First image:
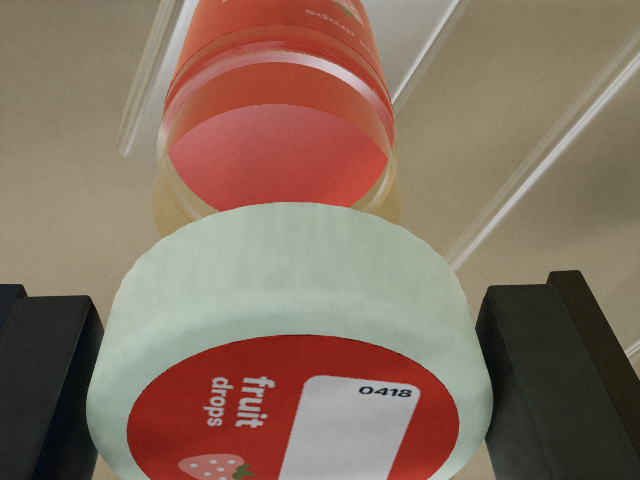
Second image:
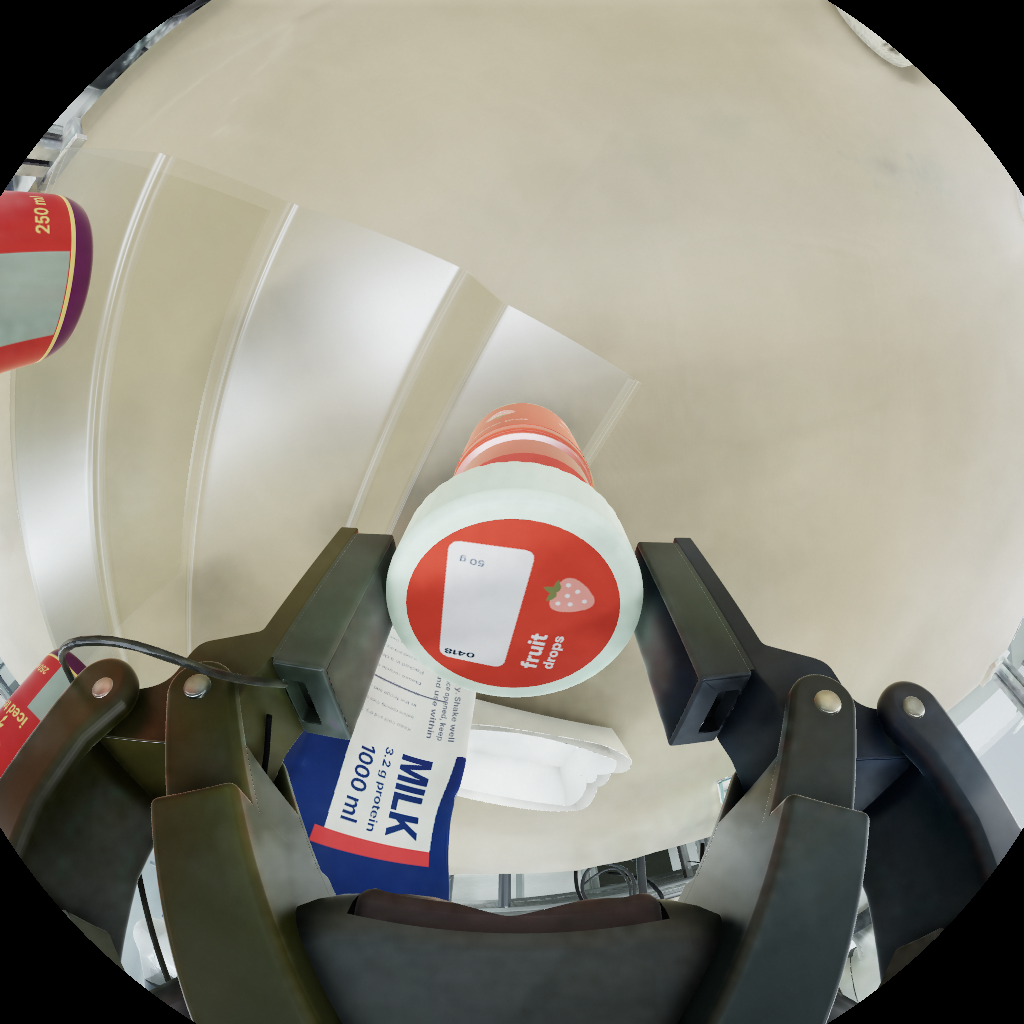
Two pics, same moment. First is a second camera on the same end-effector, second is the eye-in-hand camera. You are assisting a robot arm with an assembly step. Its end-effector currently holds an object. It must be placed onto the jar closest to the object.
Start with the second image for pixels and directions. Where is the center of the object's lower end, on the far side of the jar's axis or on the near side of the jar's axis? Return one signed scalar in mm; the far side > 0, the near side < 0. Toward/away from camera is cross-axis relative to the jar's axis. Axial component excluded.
-2.7
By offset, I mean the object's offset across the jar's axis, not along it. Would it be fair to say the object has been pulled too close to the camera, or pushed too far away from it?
pulled
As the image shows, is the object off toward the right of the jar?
No
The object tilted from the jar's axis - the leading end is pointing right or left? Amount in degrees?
right, 1°
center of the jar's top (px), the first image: (278, 216)
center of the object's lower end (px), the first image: (292, 340)
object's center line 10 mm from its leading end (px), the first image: (292, 393)
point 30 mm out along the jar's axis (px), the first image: (273, 337)
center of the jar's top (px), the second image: (523, 527)
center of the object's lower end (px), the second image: (515, 570)
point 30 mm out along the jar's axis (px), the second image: (526, 583)
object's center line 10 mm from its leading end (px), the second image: (514, 595)
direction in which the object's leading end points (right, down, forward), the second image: [0.02, -0.42, 0.91]
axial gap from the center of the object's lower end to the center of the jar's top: 28.6 mm
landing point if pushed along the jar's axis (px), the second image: (514, 520)
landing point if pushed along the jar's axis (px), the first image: (293, 226)
